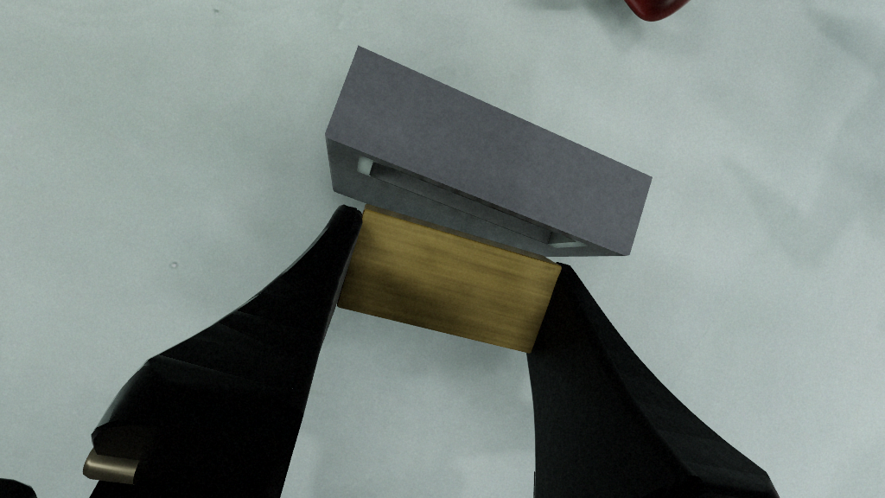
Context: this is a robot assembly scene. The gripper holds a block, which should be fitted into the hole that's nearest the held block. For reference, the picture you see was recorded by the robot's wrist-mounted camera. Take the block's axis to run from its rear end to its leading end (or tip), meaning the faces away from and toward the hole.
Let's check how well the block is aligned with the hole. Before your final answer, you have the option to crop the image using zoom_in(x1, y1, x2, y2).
zoom_in(280, 40, 710, 470)
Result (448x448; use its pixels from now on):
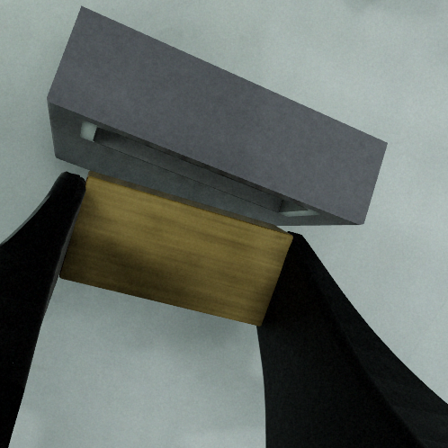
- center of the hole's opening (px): x=198, y=174
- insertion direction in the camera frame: [0.32, -0.94, 0.10]
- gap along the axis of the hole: 8.5 mm
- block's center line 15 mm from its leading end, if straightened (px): x=173, y=254
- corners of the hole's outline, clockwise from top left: x=96, y=126, x=309, y=210, x=278, y=212, x=92, y=140
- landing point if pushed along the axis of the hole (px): x=200, y=173
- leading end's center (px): x=190, y=202
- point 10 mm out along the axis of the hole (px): x=187, y=208
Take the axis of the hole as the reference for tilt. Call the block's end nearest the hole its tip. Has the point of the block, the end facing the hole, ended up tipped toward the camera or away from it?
Toward the camera
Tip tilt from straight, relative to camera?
14° toward the camera.
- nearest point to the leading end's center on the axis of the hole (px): x=189, y=203
